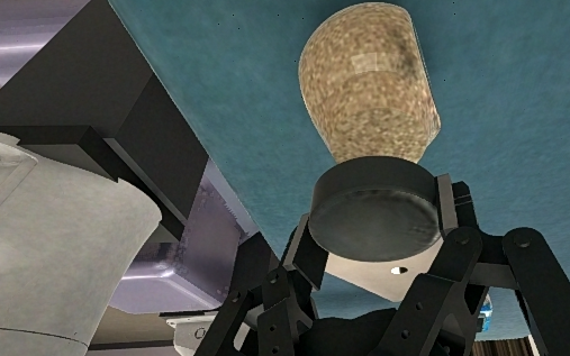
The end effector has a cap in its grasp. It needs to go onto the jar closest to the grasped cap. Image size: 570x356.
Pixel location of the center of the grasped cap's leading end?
(376, 201)
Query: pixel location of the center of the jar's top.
(378, 147)
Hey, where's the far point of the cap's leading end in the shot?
(379, 234)
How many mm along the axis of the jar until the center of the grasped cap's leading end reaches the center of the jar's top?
34.0 mm
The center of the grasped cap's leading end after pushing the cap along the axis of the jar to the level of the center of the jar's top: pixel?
(373, 153)
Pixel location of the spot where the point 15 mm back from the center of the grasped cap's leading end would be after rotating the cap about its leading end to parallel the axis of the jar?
(378, 226)
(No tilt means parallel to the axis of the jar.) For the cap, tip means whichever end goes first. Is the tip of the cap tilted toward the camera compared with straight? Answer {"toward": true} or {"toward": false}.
{"toward": false}
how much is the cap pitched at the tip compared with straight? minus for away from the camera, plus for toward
-2°
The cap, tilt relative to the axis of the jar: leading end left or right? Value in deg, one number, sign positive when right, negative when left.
+2
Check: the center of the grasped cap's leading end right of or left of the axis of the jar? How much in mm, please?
left, 2.8 mm
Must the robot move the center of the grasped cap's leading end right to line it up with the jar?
yes
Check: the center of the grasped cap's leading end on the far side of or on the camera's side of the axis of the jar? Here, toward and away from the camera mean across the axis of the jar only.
far side
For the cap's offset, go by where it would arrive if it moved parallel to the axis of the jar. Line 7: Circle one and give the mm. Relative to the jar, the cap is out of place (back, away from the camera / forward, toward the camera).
Back, away from the camera, 4.5 mm
